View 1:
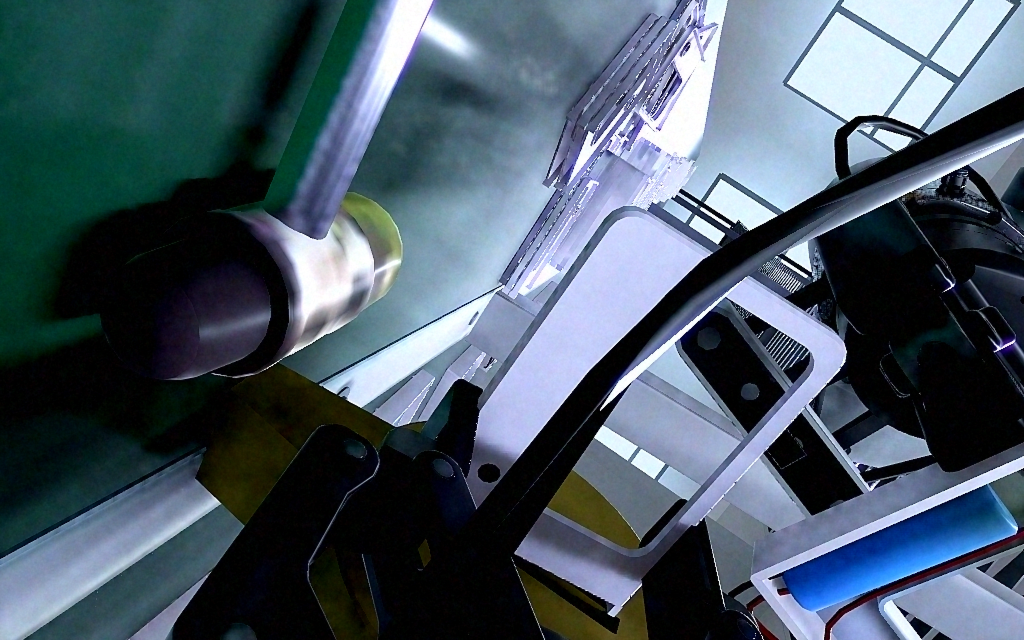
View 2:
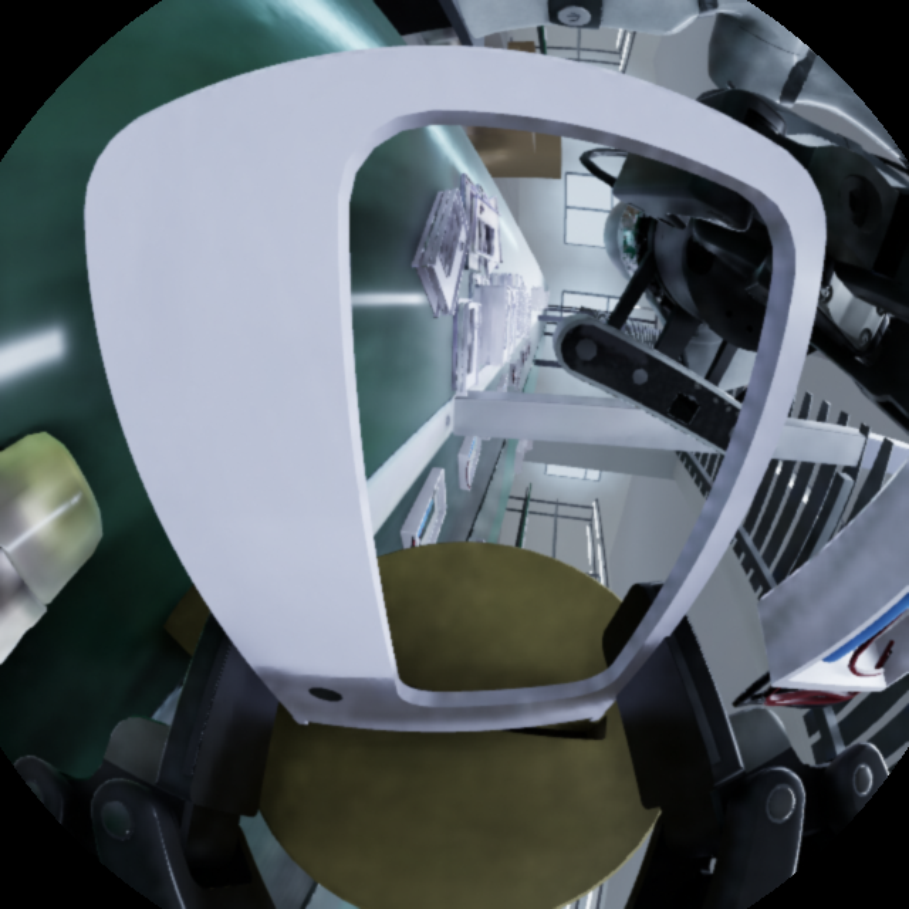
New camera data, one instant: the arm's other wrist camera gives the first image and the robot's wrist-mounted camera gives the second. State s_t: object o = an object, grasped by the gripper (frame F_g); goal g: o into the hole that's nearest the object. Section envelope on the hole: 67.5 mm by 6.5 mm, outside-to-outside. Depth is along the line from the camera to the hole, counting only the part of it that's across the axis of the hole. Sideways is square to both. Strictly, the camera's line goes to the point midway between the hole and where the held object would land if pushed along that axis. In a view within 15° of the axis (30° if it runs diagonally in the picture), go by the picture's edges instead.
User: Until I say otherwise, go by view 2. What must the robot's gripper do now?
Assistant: Tilt the object's back end 3.5° left and 4.5° down in the image, pivoting on its leading end. Twist it 15.6° clockwise, as seen from its back end. Move the object 0.002 m right and 0.004 m up in the image. Then guide it straight in.
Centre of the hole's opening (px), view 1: x=517, y=556
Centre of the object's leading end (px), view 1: x=512, y=559
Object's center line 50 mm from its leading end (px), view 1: x=618, y=427
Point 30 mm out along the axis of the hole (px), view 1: x=571, y=484
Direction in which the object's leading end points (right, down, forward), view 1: [-0.53, 0.77, 0.37]
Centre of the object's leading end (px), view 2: x=449, y=725
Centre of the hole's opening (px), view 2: x=460, y=709
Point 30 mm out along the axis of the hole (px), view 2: x=456, y=660
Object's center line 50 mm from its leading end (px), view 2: x=457, y=586
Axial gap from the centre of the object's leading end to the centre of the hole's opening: 0.003 m
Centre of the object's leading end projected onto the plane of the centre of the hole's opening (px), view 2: x=449, y=727
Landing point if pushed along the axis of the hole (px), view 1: x=508, y=564
